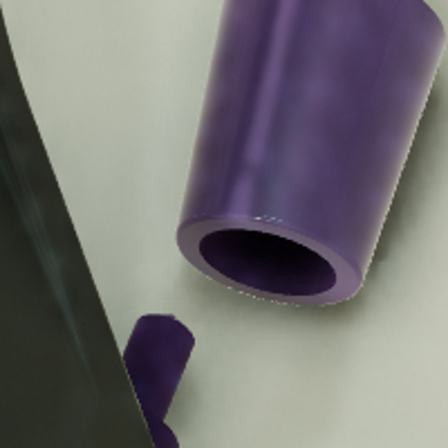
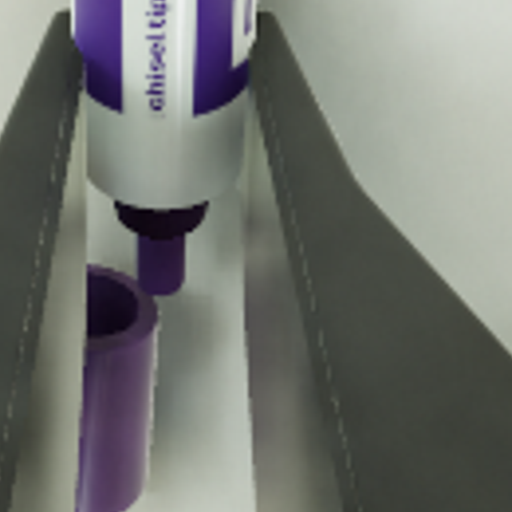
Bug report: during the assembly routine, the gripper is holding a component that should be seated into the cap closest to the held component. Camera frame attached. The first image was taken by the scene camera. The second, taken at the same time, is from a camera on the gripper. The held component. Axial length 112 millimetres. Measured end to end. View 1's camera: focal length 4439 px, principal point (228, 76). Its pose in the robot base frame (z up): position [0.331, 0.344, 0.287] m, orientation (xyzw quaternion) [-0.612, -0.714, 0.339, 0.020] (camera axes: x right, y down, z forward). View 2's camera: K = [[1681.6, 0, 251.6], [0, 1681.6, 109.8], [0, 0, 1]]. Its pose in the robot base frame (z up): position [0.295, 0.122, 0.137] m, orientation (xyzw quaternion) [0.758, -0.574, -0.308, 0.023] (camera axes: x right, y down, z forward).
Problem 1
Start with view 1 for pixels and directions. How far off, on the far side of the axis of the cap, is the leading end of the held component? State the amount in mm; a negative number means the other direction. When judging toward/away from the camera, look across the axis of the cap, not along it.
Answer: +5

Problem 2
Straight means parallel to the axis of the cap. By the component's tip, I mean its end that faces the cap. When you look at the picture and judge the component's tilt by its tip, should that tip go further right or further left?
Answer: The tip should go further left.

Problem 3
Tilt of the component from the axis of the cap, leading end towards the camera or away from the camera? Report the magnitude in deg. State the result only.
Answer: away, 11.0°

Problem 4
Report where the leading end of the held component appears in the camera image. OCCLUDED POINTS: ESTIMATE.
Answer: (172, 314)

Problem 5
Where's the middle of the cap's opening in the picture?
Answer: (267, 262)

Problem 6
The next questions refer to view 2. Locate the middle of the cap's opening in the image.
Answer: (87, 304)

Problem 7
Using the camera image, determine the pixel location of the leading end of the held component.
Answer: (160, 292)

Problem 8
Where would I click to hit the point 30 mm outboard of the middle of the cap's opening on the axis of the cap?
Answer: (120, 54)

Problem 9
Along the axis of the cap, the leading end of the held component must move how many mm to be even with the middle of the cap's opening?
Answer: 4 mm

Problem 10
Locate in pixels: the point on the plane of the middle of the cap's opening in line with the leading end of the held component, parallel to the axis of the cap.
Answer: (154, 327)

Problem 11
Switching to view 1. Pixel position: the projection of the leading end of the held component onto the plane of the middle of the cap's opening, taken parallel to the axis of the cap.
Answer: (186, 264)
